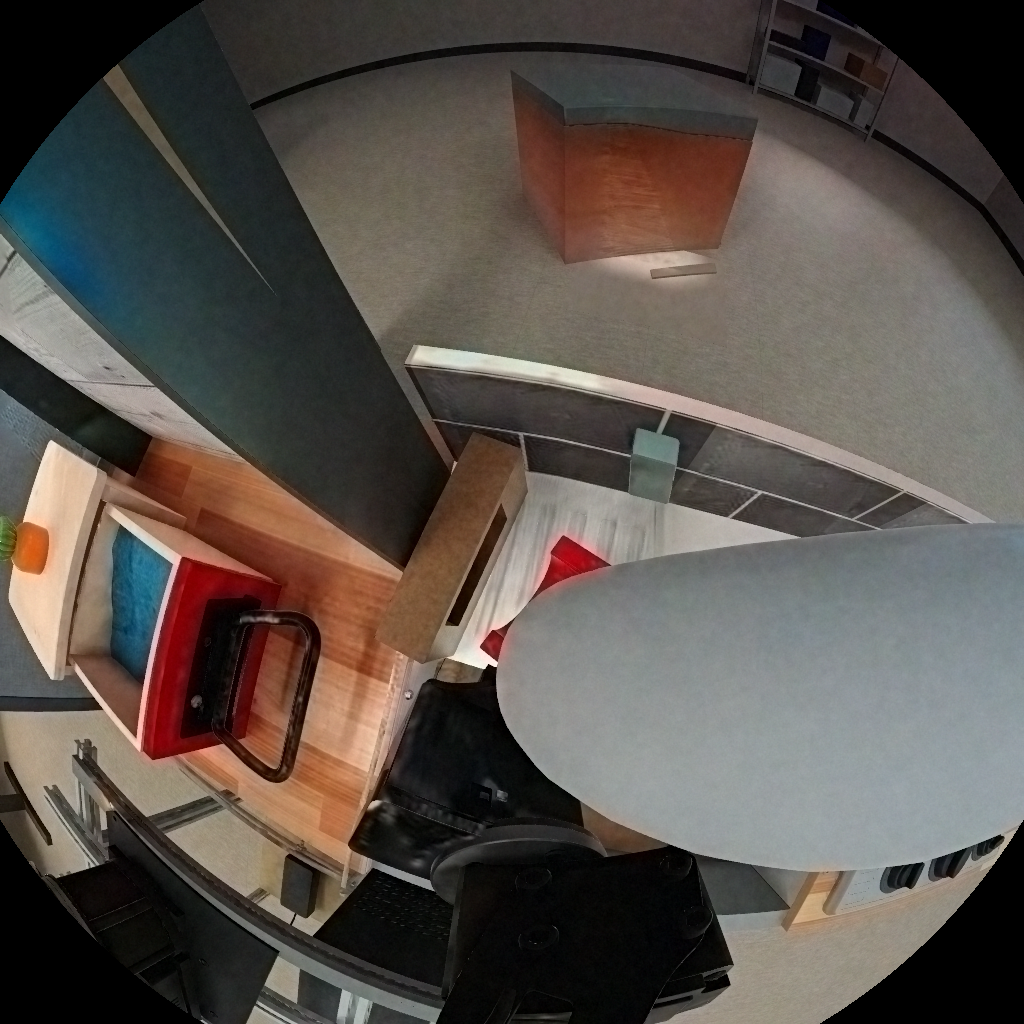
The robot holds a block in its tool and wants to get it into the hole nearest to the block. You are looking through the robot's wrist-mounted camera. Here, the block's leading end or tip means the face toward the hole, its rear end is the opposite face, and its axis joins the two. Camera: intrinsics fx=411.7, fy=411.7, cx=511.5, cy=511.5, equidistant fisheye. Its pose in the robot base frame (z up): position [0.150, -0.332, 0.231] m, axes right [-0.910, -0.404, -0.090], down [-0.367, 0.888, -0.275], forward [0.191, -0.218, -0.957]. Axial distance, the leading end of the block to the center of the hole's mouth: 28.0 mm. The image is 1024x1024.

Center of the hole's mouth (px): [478, 568]
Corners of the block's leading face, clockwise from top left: [562, 533], [570, 552], [496, 651], [478, 647]
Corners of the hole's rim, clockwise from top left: [501, 502], [507, 518], [458, 626], [444, 625]
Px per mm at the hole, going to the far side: 0.4
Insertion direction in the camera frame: [-0.91, -0.37, 0.19]
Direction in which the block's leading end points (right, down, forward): [-0.76, -0.49, 0.42]
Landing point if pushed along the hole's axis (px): [473, 572]
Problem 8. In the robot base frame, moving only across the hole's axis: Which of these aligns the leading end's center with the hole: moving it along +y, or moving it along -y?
-y
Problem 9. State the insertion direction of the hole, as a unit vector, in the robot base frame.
[1.00, 0.00, 0.00]
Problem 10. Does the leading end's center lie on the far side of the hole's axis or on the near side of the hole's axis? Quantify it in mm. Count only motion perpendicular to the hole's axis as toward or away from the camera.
Hard to tell from this view: somewhere between 9 mm to the near side and 1 mm to the far side. A closer look or another angle would help.
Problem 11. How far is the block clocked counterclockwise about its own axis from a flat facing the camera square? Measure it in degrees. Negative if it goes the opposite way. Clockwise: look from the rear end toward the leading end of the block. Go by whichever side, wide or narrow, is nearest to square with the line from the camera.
-2
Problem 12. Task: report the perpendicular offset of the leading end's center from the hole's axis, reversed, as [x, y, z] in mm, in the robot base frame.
[0.0, -3.5, -5.9]
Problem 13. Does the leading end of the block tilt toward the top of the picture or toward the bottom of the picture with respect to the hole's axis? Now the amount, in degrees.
Up, 12°
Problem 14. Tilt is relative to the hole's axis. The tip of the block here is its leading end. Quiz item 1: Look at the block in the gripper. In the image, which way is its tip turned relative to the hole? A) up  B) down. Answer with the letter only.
A
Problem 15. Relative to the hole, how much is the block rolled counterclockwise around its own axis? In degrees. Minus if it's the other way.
-1
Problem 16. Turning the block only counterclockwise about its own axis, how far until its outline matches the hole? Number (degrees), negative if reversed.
1
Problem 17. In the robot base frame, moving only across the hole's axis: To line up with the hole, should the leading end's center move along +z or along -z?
-z
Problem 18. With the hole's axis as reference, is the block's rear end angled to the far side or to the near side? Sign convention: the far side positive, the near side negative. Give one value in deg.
-13
